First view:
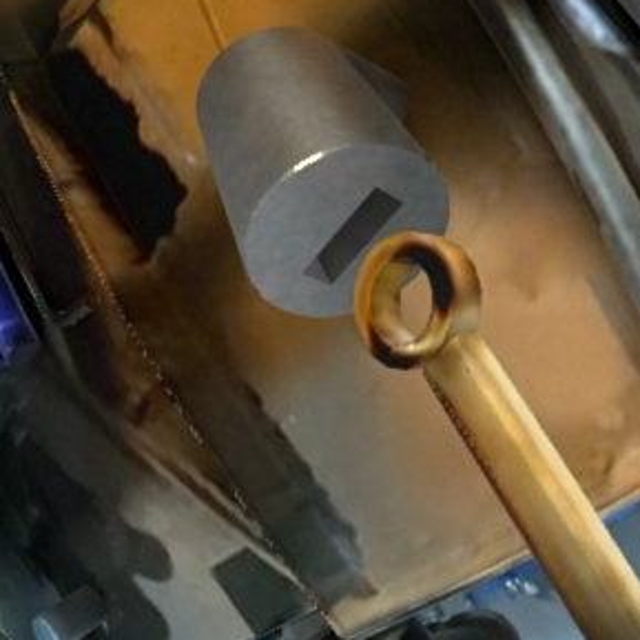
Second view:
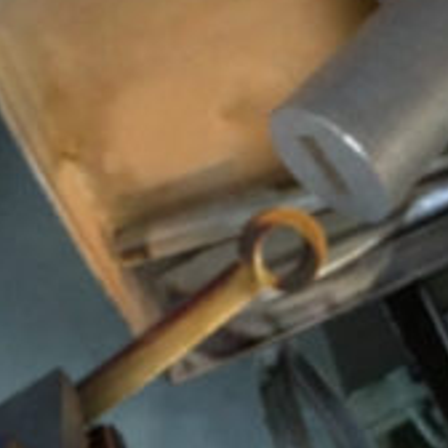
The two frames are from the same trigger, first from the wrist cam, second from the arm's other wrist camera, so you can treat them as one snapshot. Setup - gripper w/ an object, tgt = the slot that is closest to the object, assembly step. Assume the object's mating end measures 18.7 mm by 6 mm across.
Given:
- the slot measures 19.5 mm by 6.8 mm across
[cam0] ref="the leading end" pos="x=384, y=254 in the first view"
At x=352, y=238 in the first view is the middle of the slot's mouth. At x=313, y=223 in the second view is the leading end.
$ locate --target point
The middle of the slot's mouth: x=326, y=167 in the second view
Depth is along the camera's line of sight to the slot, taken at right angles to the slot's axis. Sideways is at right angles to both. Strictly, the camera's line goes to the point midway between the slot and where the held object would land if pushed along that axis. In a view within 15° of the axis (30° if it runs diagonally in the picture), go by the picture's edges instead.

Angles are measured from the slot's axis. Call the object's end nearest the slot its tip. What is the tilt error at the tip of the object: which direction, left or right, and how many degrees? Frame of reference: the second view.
Right, 7°
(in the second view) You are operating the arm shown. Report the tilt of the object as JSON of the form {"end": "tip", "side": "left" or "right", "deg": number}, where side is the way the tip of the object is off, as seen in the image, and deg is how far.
{"end": "tip", "side": "right", "deg": 7}
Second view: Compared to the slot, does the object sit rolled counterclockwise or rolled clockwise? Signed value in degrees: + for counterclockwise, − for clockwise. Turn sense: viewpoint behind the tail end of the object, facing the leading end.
12
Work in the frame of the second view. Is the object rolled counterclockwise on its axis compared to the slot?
yes
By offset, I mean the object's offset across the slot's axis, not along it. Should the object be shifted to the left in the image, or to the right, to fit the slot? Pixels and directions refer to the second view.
It should be shifted to the left.
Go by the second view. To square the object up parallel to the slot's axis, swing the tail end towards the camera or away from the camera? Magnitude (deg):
towards, 8°
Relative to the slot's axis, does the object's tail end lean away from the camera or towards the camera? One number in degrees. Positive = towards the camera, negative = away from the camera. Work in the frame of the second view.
-8
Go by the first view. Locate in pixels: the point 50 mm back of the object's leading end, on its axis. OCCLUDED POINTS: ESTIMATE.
x=577, y=557
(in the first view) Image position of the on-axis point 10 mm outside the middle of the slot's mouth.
x=373, y=276
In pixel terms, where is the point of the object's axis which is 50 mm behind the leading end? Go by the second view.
x=138, y=363
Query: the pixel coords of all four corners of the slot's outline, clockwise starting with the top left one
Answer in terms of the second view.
x=296, y=135, x=312, y=136, x=356, y=199, x=339, y=197
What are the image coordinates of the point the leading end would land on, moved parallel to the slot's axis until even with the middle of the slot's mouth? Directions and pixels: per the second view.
x=348, y=185
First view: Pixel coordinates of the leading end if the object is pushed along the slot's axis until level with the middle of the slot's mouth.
x=355, y=206
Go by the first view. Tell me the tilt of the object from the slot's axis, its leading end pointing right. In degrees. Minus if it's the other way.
-2
